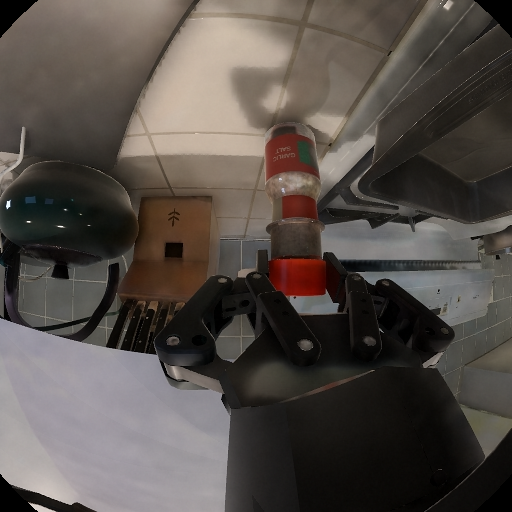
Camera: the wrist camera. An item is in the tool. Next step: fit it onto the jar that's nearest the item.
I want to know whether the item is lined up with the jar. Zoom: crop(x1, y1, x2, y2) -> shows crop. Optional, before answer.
crop(230, 220, 330, 320)
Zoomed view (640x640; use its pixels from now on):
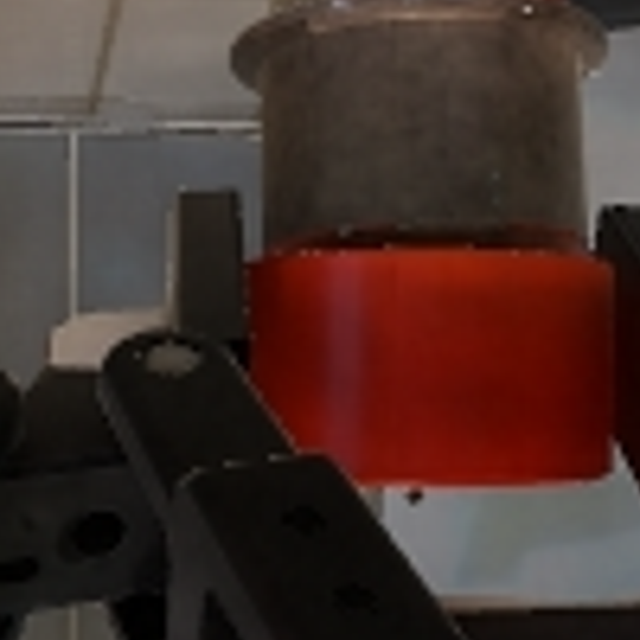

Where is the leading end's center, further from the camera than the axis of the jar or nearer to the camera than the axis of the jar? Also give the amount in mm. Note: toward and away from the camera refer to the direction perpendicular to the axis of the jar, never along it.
Unclear from this view: probably between 16.0 mm nearer and 2.0 mm further. I'd look again from closer, or from another side.

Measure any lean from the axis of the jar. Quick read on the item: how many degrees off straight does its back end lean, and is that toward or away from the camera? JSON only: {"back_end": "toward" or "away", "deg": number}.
{"back_end": "away", "deg": 3.8}

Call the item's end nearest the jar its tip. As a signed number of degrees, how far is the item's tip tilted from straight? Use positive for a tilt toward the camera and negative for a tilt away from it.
+3.8°

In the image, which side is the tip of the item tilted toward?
Right

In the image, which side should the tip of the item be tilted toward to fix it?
Left
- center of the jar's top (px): x=426, y=253
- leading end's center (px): x=423, y=267
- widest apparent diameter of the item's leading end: 378 px
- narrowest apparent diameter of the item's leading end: 36 px
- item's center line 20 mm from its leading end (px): x=422, y=446
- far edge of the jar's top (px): x=427, y=278
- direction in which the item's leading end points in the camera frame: [0.02, -0.99, 0.12]
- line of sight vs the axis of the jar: 80.3 degrees
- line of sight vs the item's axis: 84.7 degrees
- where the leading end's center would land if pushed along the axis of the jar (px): x=423, y=251
